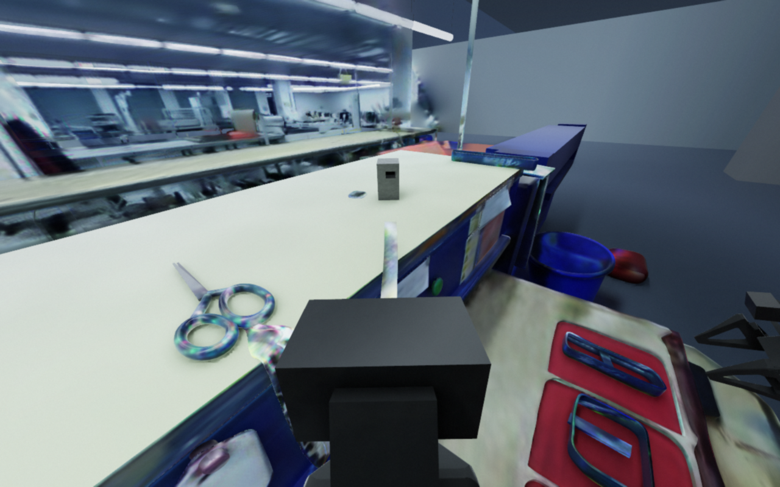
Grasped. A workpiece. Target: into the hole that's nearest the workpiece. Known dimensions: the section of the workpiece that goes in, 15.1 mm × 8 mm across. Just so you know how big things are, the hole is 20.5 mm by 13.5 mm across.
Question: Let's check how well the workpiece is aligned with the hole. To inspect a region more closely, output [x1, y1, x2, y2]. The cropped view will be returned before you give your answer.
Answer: [320, 160, 440, 280]
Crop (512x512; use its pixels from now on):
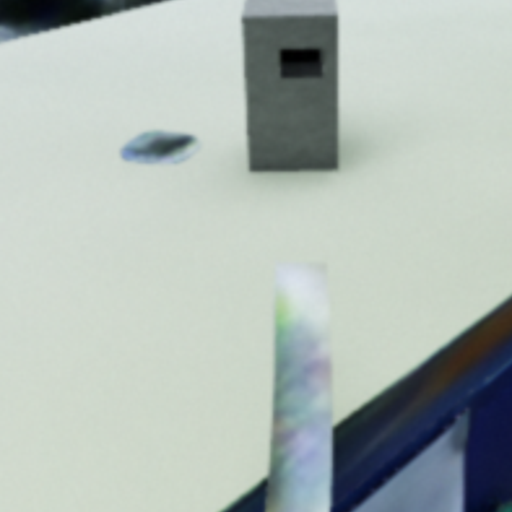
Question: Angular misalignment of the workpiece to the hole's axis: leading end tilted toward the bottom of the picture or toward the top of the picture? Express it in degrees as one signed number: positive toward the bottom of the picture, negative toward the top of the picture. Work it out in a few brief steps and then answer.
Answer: Leading end at [300, 272]
50 mm back along its center line: [303, 396]
If it were straight, that would be at [299, 358]
The difference has a component of 42.1 px toward the bottom of the picture
At about 3.32 px/mm, that's 42.1 / 3.32 = 12.7 mm
Its rear end leans asin(12.7 / 50) = 15° that way, so its leading end points toward the top of the picture
Answer: -15
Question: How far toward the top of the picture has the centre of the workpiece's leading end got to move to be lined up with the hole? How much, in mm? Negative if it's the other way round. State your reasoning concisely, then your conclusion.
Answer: Leading end at [300, 272], hole at [301, 63]
Gap along the axis ≈ 216.2 mm
Pushed straight in, it lands at [301, 74]
Its miss has a component of 11.5 px toward the bottom of the picture
Scale that way ≈ 2.12 px/mm
Offset = 11.5 / 2.12 = 5.4 mm
Answer: 5.4
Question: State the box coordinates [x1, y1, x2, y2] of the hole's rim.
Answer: [278, 48, 322, 78]
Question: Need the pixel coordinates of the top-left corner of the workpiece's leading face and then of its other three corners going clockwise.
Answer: [275, 260], [327, 263], [324, 284], [273, 281]
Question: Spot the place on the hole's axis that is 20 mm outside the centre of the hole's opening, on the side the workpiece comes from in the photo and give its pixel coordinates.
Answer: [300, 74]
